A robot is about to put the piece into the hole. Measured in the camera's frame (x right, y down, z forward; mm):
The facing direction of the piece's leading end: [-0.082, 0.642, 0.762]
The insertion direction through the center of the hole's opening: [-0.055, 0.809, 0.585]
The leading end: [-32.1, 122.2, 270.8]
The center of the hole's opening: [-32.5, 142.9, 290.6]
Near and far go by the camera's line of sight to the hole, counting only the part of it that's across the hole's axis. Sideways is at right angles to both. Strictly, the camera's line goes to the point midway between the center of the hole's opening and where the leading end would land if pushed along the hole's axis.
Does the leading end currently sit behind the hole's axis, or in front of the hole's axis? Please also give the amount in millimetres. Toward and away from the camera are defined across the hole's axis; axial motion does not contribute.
in front, 3.8 mm

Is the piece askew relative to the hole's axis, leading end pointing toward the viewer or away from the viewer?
away

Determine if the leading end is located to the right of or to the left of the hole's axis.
left
